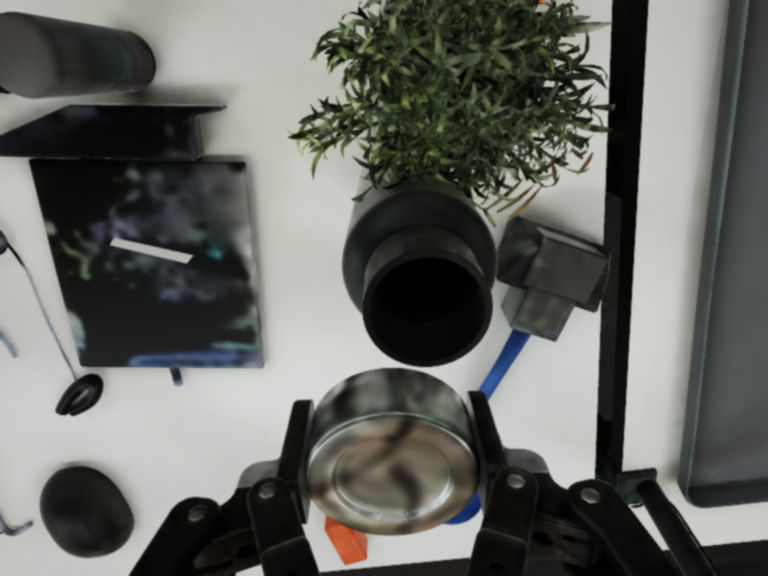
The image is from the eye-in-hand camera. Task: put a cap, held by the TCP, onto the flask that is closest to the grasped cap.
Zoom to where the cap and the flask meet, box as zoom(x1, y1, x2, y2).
zoom(80, 106, 550, 576)
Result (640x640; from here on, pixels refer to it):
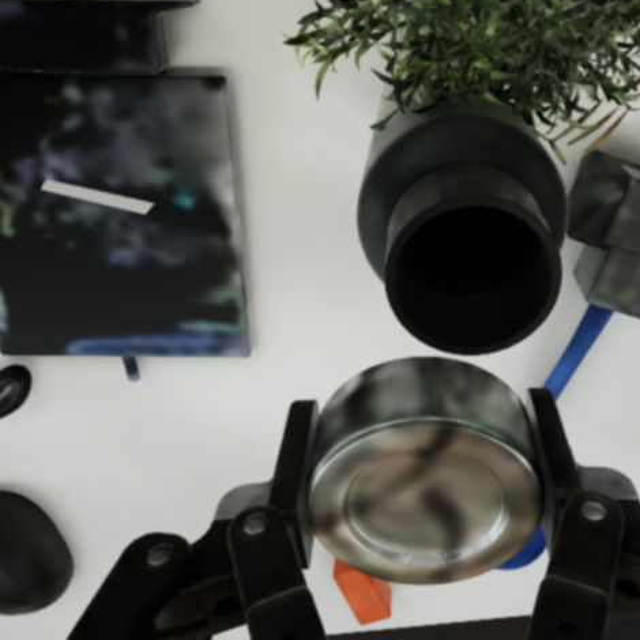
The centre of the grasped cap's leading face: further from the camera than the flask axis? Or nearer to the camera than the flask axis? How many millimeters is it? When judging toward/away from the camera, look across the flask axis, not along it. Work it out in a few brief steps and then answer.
Leading end at (423, 441), flask at (473, 279)
Gap along the axis ≈ 23.8 mm
Pushed straight on, it lands at (422, 388)
Its miss has a component of 103.6 px further from the camera
Scale that way ≈ 3.03 px/mm
Offset = 103.6 / 3.03 = 34.2 mm
Answer: 34.2 mm further
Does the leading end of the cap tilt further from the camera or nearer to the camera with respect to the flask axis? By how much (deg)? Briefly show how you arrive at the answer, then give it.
If it were straight, the cap would be seen about 39° from end-on
It's seen about 45° from end-on
Its tail end leans 45 - 39 = 6° further from the camera, so its leading end points nearer to the camera
Answer: 6 degrees nearer
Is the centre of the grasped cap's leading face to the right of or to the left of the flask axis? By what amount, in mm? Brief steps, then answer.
Leading end at (423, 441), flask at (473, 279)
Gap along the axis ≈ 23.8 mm
Pushed straight on, it lands at (422, 388)
Its miss has a component of 61.1 px to the left
Scale that way ≈ 3.49 px/mm
Offset = 61.1 / 3.49 = 17.5 mm
Answer: 17.5 mm left
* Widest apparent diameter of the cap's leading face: 216 px
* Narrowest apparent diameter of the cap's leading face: 160 px
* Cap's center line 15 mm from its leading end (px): (425, 485)
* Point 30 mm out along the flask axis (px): (484, 335)
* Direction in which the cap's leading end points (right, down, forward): [-0.01, -0.48, 0.88]
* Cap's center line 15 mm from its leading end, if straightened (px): (424, 481)
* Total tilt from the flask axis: 6 degrees
